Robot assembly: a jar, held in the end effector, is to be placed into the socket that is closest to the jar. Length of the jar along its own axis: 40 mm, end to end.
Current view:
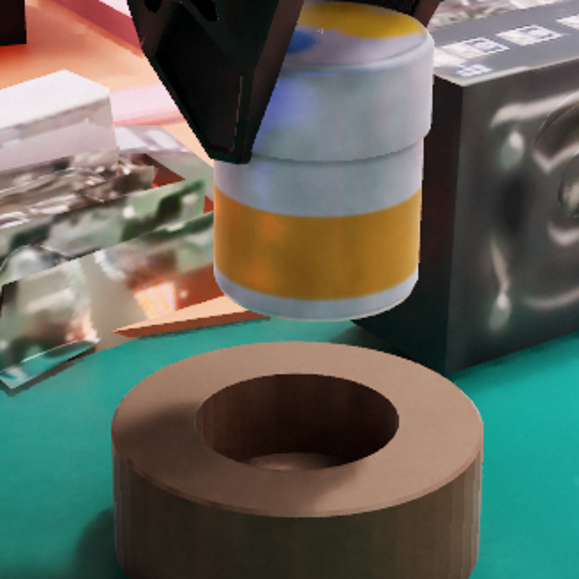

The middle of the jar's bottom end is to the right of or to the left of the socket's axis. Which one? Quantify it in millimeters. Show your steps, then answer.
Bottom at (315, 279), socket at (296, 419)
Gap along the axis ≈ 25.0 mm
Pushed straight in, it lands at (314, 426)
Its miss has a component of 17.7 px to the right
Scale that way ≈ 6.4 px/mm
Offset = 17.7 / 6.4 = 2.8 mm
Final answer: right, 2.8 mm
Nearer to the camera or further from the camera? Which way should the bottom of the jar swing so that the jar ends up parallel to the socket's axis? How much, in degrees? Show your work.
If it were straight, the jar would be seen about 66° from end-on
It's seen about 66° from end-on
Its top leans 66 - 66 = 0°
Final answer: 0 degrees
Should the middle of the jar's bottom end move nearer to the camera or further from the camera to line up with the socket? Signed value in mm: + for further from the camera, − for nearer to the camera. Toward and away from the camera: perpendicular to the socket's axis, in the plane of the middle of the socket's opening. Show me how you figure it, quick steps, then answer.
Bottom at (315, 279), socket at (296, 419)
Gap along the axis ≈ 25.0 mm
Pushed straight in, it lands at (314, 426)
Its miss has a component of 7.2 px nearer to the camera
Scale that way ≈ 2.98 px/mm
Offset = 7.2 / 2.98 = 2.4 mm
Final answer: 2.4
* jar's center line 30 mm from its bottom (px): (320, 92)
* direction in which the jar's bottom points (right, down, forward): [0.00, 0.93, 0.37]
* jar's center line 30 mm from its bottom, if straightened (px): (317, 91)
